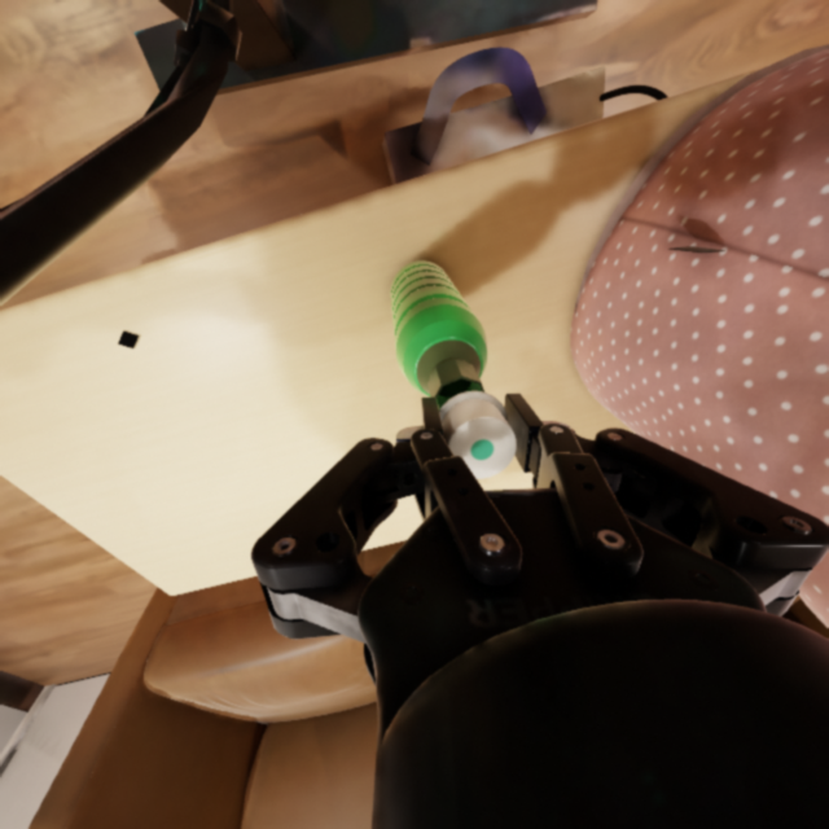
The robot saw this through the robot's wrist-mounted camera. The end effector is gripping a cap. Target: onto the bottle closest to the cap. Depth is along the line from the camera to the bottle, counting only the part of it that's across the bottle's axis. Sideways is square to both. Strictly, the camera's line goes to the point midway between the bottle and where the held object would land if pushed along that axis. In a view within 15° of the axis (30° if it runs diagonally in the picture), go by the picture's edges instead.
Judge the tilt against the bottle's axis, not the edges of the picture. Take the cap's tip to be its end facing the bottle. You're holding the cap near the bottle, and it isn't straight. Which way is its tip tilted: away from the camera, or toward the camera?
away

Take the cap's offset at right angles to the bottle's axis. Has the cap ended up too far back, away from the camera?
Yes

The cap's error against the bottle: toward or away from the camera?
Away

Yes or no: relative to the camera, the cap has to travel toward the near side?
Yes
